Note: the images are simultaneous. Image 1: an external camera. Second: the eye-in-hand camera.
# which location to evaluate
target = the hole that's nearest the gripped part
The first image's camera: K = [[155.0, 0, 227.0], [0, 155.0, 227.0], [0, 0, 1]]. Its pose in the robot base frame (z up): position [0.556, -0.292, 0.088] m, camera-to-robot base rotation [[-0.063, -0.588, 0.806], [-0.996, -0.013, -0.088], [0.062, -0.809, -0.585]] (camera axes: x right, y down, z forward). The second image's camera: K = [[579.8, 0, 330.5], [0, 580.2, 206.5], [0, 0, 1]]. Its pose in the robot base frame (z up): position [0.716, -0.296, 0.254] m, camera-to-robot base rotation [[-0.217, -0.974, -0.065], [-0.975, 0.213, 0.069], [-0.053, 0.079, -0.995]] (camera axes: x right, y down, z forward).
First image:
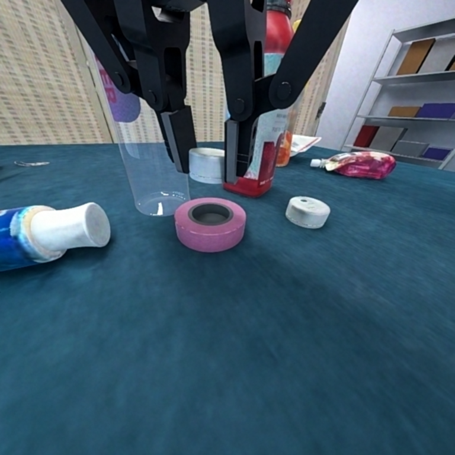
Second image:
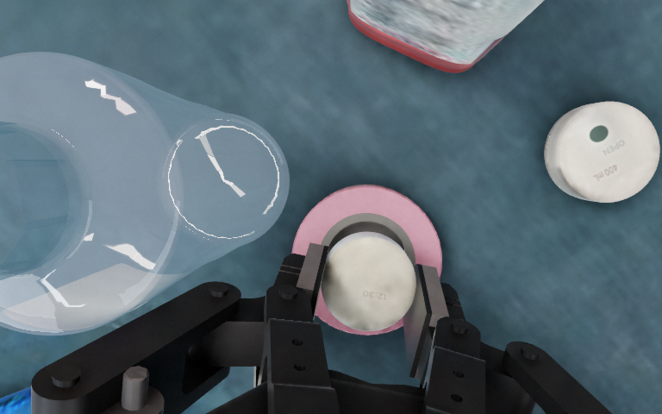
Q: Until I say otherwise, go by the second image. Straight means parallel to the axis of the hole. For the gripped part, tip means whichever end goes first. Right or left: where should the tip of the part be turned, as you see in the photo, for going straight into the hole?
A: right

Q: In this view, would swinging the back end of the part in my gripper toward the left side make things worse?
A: No

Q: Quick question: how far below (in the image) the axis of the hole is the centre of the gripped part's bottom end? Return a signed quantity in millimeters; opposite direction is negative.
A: 0

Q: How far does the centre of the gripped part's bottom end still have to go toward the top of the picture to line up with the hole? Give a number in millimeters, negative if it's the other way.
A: 0

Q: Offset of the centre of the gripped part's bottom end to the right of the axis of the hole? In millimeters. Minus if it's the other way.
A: 0

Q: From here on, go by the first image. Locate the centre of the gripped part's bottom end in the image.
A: [211, 176]

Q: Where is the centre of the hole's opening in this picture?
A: [211, 212]

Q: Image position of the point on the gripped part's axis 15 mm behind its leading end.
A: [212, 155]

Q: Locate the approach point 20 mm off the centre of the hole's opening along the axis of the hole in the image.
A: [211, 191]

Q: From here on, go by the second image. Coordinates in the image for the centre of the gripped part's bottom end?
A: [366, 275]

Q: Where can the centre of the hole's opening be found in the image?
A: [366, 261]

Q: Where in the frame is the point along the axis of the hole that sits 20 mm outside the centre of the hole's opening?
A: [366, 270]

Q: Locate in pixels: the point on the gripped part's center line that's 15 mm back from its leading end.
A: [368, 282]

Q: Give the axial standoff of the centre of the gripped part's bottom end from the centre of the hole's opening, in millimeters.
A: 31 mm

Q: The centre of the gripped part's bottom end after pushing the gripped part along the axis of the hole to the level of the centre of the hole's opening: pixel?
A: [365, 260]

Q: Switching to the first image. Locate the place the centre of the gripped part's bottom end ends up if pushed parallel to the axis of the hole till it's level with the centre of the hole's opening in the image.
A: [211, 212]
